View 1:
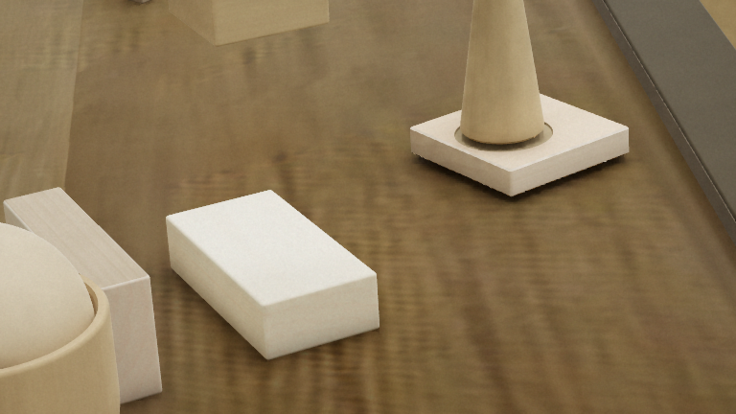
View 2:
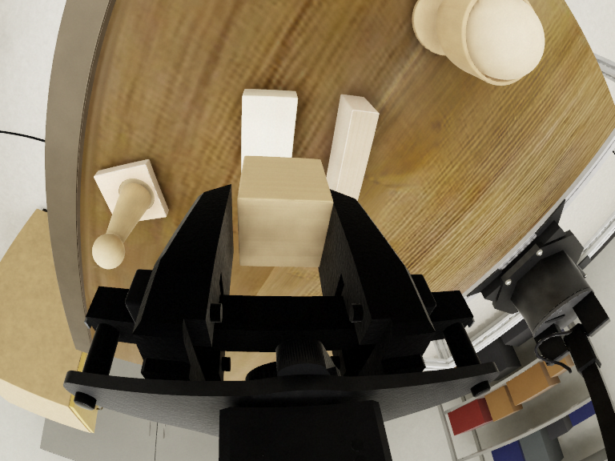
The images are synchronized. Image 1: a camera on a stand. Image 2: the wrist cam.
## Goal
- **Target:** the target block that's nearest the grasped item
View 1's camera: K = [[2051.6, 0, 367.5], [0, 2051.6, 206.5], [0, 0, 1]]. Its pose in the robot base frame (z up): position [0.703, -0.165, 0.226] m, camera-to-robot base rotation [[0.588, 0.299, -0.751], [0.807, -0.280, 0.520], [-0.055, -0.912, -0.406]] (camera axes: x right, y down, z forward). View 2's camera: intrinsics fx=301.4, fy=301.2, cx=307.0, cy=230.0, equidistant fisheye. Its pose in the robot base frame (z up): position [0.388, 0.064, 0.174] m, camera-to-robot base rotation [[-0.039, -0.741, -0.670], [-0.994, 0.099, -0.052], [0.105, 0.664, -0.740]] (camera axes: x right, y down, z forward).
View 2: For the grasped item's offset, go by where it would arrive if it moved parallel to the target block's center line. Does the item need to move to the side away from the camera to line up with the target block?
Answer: Yes

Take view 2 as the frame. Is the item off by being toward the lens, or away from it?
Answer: Toward the lens, 11 mm.

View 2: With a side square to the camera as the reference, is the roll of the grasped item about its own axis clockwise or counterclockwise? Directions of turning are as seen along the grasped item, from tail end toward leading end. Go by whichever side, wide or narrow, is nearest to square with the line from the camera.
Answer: Clockwise

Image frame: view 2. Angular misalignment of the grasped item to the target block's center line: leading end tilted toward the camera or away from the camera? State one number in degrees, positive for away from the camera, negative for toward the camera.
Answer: 1

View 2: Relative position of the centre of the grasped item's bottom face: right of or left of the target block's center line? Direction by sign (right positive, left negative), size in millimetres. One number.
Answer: 6

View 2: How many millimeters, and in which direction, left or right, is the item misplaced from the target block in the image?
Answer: 6 mm, right

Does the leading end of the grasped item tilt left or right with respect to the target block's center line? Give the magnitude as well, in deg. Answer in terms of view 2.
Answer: 0 degrees

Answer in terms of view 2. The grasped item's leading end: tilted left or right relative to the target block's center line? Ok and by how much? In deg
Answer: 0 degrees

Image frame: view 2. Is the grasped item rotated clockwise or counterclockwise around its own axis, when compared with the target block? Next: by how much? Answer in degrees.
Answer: 0 degrees

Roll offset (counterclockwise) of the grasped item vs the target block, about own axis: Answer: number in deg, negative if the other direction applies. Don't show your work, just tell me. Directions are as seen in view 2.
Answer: 0

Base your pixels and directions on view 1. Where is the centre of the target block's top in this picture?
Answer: [266, 242]

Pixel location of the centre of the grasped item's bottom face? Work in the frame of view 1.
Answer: [248, 18]

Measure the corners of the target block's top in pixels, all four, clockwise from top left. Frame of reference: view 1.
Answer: [163, 215], [271, 188], [378, 272], [261, 304]

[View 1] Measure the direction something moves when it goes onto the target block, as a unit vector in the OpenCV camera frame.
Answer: [0.06, 0.91, 0.41]

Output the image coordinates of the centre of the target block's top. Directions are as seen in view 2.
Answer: [267, 145]

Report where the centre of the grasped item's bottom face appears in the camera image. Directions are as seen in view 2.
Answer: [280, 188]

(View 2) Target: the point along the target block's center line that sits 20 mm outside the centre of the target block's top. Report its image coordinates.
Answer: [266, 162]

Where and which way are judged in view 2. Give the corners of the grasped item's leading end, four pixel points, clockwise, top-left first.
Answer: [244, 154], [321, 158], [311, 218], [244, 216]

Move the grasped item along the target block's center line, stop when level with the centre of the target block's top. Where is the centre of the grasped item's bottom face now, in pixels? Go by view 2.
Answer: [276, 127]

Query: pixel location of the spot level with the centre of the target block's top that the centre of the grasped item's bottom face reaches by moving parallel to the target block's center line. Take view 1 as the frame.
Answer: [268, 264]
